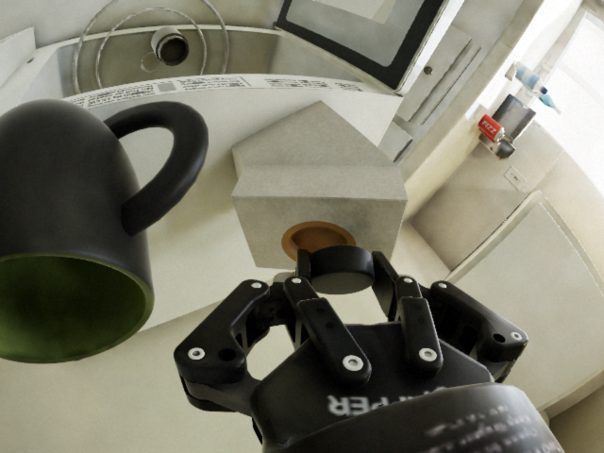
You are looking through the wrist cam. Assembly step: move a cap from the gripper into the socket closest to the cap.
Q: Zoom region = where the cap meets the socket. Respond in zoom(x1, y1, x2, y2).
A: zoom(260, 150, 430, 320)
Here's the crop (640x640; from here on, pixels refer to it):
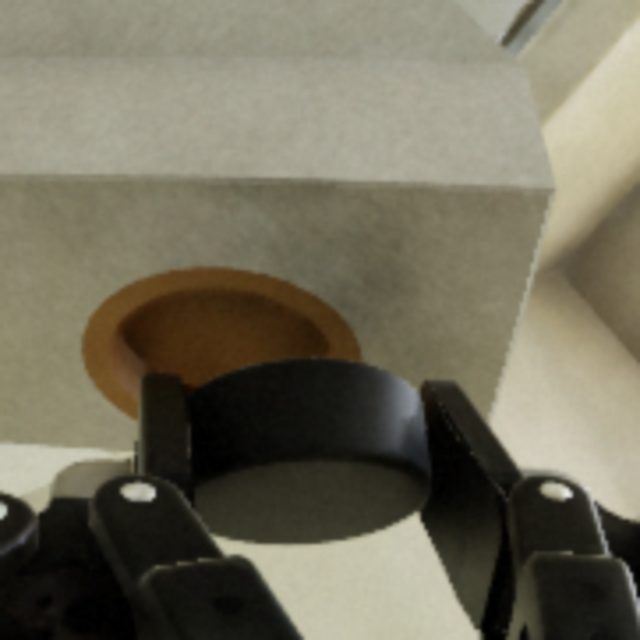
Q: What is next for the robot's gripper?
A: Tilt the cap's back end 5 degrees to the left and 10 degrees nearer to the camera, pivoting on its leading end. Shift the cap 14.7 mm to the left and 10.5 mm further from the camera. Then slide it straight in.
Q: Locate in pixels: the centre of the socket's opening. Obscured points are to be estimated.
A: (221, 365)
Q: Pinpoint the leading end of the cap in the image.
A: (298, 414)
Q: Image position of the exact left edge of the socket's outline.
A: (108, 357)
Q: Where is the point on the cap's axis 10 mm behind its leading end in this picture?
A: (301, 467)
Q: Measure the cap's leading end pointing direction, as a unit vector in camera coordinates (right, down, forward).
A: [0.02, -0.84, 0.55]
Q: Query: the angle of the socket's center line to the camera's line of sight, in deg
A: 52
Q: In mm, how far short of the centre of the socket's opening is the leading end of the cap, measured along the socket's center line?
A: 17.7 mm
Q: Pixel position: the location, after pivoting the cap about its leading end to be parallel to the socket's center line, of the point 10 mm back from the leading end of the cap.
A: (296, 463)
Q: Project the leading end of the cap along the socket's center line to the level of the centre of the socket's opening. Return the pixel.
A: (301, 335)
